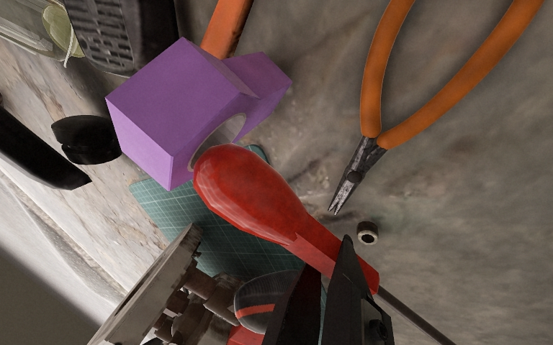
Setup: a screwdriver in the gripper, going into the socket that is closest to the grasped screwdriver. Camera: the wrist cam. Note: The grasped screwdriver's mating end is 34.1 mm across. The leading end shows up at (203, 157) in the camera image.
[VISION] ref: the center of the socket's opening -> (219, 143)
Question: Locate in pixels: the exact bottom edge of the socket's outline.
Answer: (192, 169)
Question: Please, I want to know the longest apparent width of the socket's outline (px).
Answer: 74
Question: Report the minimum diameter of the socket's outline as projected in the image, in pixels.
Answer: 20
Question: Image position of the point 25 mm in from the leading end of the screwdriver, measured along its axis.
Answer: (244, 188)
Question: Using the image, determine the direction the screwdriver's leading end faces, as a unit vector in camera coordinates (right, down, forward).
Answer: [-0.77, -0.62, -0.14]
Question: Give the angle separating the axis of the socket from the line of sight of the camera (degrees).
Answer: 76
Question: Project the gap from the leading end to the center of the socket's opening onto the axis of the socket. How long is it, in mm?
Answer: 2.3 mm
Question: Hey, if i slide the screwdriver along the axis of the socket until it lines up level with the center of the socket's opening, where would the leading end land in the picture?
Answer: (200, 154)
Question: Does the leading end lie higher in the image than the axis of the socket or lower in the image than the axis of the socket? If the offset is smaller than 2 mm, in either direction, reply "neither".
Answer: lower
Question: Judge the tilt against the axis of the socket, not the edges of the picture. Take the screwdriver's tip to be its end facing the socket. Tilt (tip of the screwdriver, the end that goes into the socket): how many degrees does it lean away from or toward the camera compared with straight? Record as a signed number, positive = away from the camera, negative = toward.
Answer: -3°
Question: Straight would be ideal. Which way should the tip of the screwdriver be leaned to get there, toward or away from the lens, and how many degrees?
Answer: Away from the lens, 3°
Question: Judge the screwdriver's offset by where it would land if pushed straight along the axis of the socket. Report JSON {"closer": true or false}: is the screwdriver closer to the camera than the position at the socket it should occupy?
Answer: {"closer": true}
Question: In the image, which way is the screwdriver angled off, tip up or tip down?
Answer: Tip down
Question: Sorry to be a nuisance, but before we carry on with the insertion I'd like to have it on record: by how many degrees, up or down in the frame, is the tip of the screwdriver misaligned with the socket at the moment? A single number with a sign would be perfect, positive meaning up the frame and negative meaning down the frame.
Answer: -5°
